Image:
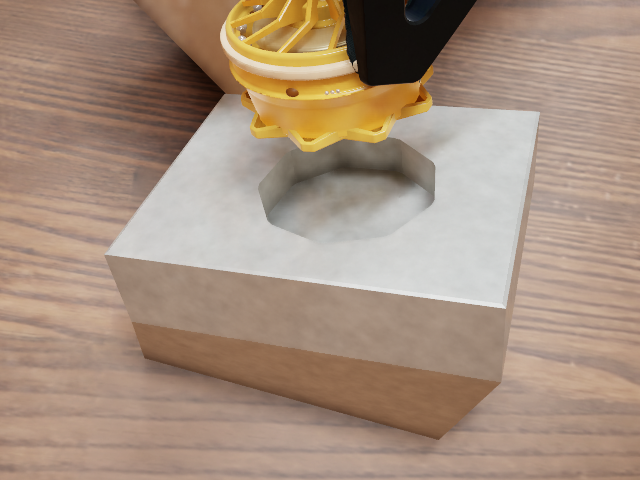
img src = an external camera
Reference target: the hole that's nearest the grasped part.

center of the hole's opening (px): (347, 184)
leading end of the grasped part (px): (338, 96)
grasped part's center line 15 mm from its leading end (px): (329, 44)
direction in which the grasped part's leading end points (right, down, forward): [0.16, 0.73, 0.67]
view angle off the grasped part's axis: 59°
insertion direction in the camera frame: [0.12, 0.75, 0.65]
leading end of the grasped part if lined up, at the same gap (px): (336, 95)
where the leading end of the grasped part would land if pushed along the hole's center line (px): (348, 184)
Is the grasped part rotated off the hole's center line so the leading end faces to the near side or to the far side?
far side
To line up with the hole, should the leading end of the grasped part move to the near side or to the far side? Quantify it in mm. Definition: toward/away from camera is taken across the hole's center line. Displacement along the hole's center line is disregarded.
0.3 mm to the far side
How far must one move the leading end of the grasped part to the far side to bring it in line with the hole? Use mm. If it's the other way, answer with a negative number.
0.3
